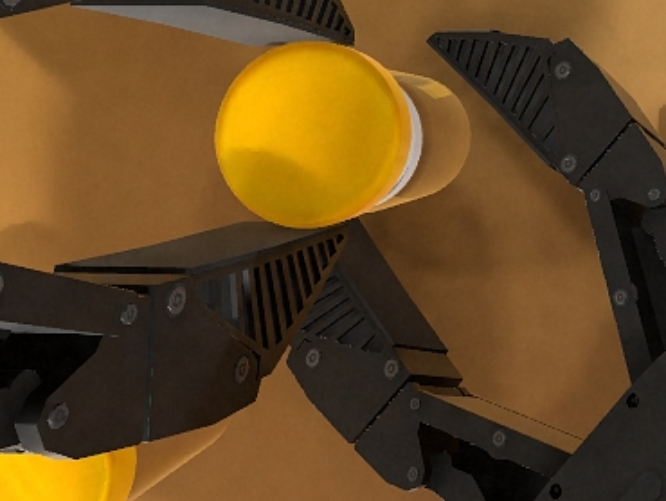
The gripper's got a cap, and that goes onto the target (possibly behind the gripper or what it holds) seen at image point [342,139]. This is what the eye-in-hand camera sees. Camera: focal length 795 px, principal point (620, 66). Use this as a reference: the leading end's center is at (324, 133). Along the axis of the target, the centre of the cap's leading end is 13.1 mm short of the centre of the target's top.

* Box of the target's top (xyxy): [272, 68, 413, 212]
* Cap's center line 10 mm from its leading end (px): (308, 133)
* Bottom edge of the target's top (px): (343, 213)
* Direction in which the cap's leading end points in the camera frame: [0.01, 0.09, 1.00]
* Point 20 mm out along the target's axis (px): (310, 141)
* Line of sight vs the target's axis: 22 deg
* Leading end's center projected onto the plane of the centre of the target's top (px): (344, 133)
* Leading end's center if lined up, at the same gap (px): (322, 140)

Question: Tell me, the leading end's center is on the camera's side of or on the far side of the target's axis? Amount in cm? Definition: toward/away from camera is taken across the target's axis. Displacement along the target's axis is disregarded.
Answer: Camera's side, 0.05 cm

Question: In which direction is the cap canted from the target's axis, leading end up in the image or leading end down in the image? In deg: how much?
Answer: Down, 1 deg

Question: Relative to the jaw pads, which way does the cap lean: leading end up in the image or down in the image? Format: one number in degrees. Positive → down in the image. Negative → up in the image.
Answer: +1
